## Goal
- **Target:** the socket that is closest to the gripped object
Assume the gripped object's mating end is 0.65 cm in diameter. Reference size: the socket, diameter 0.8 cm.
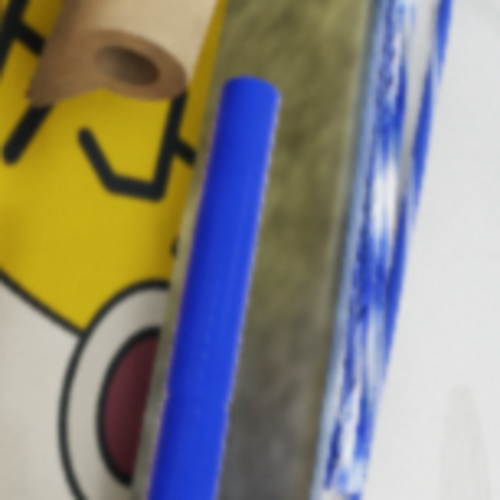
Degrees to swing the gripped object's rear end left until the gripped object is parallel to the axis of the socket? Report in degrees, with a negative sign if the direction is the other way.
+5
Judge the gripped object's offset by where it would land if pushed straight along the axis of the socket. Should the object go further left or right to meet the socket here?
left
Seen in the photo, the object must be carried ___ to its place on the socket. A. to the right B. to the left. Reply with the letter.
B
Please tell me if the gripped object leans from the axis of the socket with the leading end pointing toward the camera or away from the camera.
Toward
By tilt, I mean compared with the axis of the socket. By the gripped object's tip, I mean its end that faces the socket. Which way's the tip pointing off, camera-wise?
Toward the camera.
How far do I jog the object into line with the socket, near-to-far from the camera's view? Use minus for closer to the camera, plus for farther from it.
+7.6 mm
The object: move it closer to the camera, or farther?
Farther
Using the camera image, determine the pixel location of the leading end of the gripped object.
(250, 90)
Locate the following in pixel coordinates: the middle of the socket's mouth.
(126, 66)
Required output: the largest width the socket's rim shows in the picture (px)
69
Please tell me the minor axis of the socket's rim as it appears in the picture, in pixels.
34
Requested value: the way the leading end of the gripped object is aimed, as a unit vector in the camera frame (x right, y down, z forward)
[0.13, -0.91, 0.39]
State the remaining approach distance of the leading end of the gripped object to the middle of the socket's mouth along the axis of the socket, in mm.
2.3 mm
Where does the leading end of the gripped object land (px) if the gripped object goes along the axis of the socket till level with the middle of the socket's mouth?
(255, 72)
